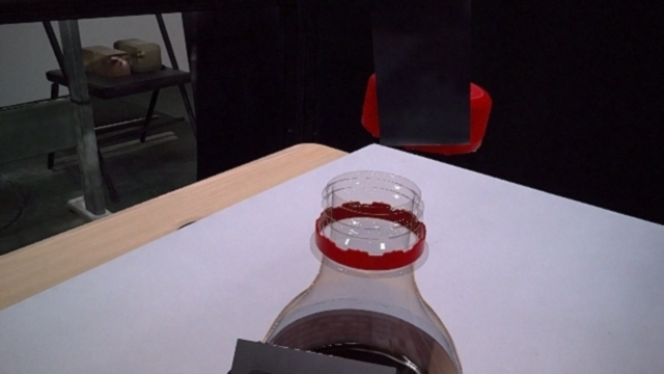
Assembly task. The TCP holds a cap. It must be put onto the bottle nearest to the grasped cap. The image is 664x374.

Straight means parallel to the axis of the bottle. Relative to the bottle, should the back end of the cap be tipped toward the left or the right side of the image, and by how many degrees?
Toward the left side, 6 degrees
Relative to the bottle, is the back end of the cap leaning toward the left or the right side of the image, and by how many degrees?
Toward the right side, 6 degrees
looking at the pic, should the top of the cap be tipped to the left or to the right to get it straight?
left
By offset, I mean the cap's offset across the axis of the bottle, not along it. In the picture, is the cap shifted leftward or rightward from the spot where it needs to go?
It's shifted rightward.
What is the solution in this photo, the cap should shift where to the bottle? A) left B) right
A
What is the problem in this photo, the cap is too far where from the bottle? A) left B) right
B
